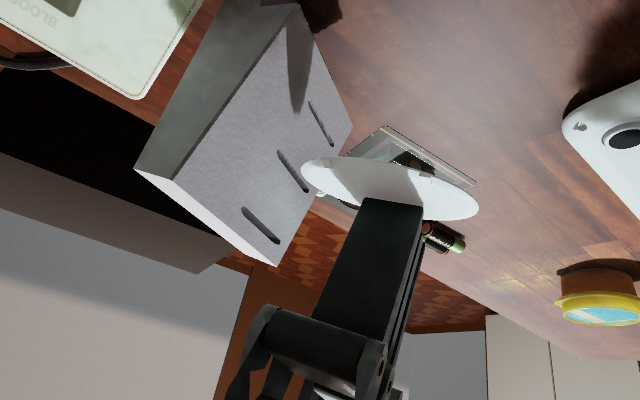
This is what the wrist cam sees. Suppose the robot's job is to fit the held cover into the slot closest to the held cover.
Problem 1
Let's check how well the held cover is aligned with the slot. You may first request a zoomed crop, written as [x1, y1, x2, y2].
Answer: [180, 0, 560, 380]
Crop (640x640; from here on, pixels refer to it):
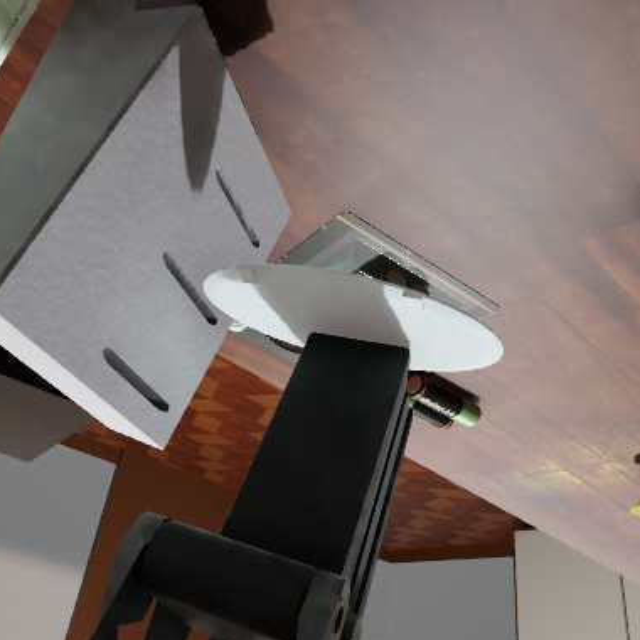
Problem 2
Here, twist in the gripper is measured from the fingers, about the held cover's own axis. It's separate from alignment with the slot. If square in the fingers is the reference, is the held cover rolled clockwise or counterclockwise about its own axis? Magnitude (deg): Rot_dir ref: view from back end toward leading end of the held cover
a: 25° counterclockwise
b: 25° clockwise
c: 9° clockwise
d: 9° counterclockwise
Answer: d
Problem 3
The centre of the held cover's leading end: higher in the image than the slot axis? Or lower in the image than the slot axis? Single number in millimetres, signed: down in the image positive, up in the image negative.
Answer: -0.4
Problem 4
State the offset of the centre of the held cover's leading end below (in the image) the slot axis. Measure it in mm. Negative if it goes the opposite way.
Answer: -0.4
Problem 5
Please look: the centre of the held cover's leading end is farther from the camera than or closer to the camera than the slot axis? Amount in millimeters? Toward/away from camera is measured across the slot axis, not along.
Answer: Closer, 2.1 mm
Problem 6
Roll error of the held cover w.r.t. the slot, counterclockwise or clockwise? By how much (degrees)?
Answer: Counterclockwise, 1°
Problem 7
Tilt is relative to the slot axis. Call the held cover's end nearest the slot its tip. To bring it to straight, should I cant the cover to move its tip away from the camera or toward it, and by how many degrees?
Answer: Tip away from the camera, 8°
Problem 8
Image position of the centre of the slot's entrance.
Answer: [191, 292]
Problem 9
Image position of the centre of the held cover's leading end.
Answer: [206, 293]
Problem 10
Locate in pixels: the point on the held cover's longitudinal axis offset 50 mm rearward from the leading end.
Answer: [409, 333]
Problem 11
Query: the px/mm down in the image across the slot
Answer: 3.9
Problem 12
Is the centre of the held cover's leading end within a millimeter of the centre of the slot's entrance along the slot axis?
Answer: No
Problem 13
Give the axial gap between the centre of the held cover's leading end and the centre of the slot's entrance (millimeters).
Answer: 6.2 mm
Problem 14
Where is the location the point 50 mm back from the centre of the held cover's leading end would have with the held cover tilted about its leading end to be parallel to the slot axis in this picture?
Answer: [400, 335]
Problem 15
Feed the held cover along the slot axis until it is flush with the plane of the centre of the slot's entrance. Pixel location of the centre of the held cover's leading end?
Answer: [187, 289]
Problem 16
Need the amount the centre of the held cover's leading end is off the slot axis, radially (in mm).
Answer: 2.1 mm
